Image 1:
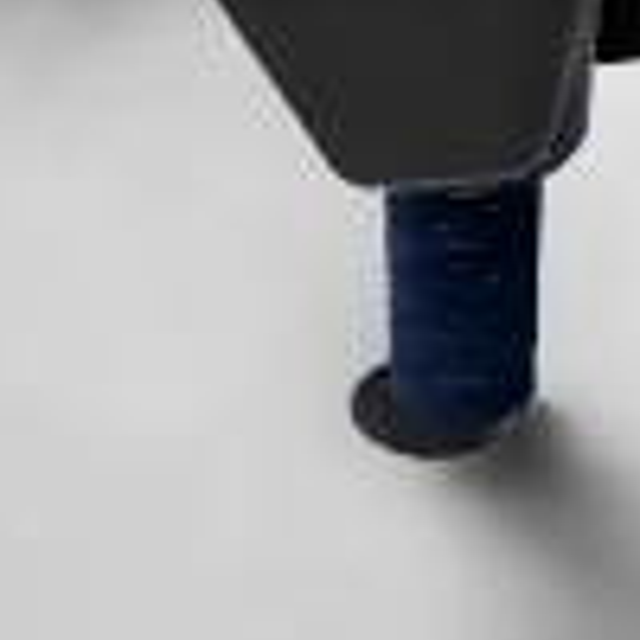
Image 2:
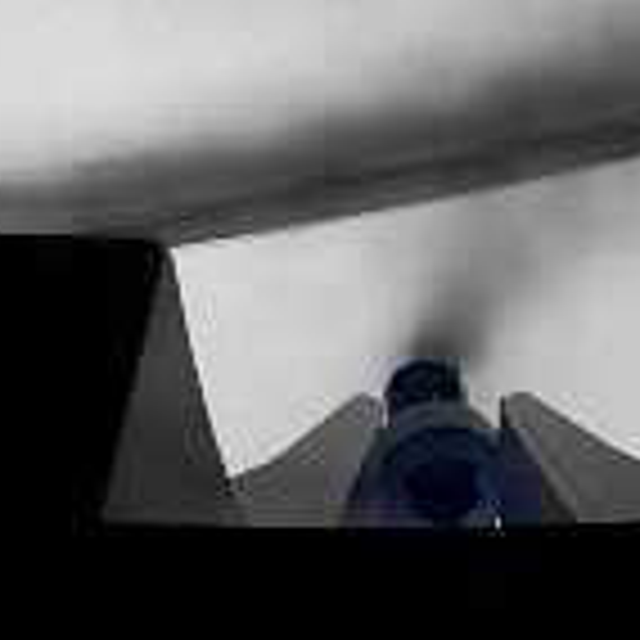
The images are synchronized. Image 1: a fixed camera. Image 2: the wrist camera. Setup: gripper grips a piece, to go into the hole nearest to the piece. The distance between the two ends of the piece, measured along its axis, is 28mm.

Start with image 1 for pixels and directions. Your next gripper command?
Move the piece 2 mm left. Then push it straight in.

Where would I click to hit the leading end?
(463, 383)

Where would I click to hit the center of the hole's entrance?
(433, 403)

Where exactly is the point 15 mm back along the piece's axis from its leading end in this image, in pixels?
(464, 189)

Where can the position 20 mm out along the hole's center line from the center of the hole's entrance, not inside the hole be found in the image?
(427, 132)

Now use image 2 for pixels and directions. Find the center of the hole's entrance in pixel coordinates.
(427, 400)

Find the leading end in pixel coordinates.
(421, 393)

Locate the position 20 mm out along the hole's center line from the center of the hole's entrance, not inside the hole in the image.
(438, 470)

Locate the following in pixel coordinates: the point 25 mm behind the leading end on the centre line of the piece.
(440, 477)

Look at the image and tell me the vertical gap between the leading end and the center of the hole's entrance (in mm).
2 mm

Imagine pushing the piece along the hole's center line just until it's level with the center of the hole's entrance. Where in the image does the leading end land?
(421, 387)

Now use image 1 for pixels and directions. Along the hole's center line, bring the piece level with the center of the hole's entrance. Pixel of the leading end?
(463, 406)
